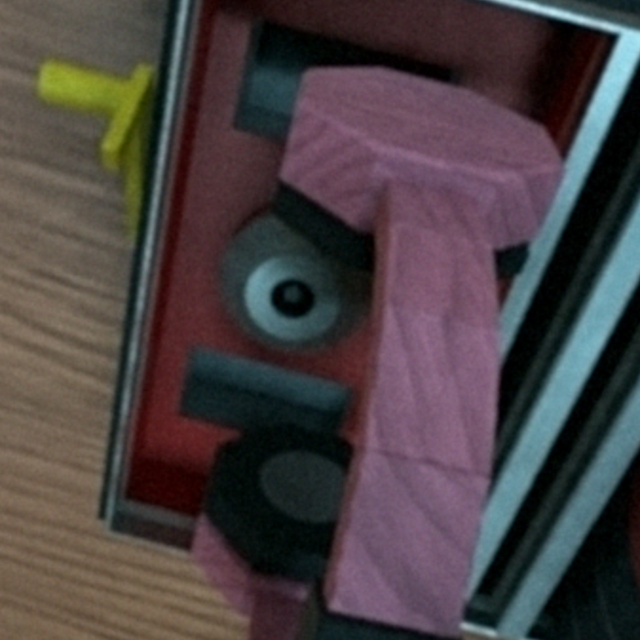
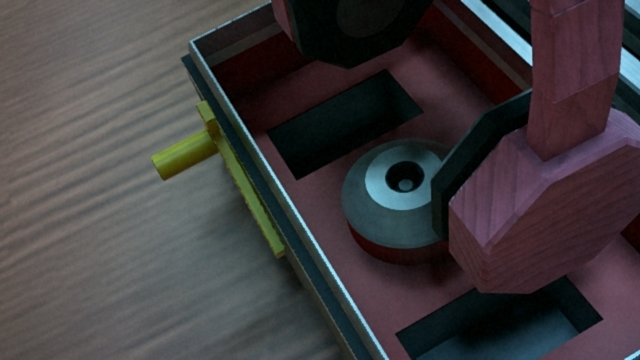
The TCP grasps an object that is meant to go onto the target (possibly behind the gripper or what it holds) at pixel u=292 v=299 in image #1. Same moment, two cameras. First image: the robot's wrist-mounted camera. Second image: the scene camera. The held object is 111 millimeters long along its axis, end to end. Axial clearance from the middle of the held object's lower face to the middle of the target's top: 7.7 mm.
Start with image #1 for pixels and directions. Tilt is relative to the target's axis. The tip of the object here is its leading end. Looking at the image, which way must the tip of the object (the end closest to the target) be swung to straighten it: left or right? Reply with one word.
right

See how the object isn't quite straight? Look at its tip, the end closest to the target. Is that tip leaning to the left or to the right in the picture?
Left

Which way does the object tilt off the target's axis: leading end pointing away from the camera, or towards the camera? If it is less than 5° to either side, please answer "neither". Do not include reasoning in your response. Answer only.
neither

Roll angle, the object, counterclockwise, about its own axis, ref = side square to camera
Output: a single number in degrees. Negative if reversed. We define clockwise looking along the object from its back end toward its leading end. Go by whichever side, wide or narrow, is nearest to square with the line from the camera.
-14

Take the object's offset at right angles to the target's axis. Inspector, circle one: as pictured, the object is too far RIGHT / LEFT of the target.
Right

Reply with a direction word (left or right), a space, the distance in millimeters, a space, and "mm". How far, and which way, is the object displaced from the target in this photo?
right 13.2 mm

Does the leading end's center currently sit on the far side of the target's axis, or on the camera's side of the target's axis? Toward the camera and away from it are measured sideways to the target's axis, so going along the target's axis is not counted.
Camera's side

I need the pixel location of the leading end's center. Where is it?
(347, 316)

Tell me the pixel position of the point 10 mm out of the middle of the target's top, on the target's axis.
(286, 319)

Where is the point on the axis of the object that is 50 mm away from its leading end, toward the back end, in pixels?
(342, 463)

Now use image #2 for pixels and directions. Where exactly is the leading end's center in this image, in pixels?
(435, 129)

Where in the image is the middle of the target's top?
(404, 176)

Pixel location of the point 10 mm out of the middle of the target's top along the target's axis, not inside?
(400, 154)

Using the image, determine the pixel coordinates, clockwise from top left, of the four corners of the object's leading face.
(314, 34), (373, 7), (599, 257), (523, 299)

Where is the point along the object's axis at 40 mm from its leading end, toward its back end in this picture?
(432, 16)

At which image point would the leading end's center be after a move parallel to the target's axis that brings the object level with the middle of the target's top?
(437, 146)

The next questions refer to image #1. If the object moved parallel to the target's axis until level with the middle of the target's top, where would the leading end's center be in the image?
(349, 300)

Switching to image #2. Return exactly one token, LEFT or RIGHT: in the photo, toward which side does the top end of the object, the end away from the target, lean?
RIGHT
